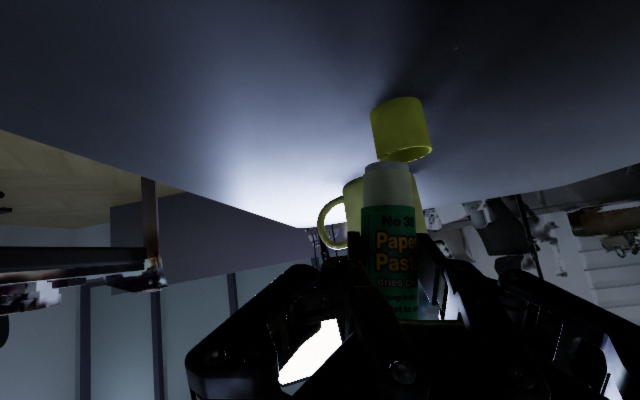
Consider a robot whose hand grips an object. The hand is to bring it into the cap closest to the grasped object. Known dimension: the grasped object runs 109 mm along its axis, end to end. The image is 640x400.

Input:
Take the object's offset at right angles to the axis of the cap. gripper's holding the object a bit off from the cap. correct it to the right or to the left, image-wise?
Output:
to the right
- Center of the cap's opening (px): [404, 156]
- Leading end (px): [386, 167]
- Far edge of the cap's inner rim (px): [404, 162]
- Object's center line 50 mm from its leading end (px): [388, 254]
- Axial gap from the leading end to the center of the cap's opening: 4.0 mm
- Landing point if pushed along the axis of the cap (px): [385, 160]
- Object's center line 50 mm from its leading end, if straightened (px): [403, 253]
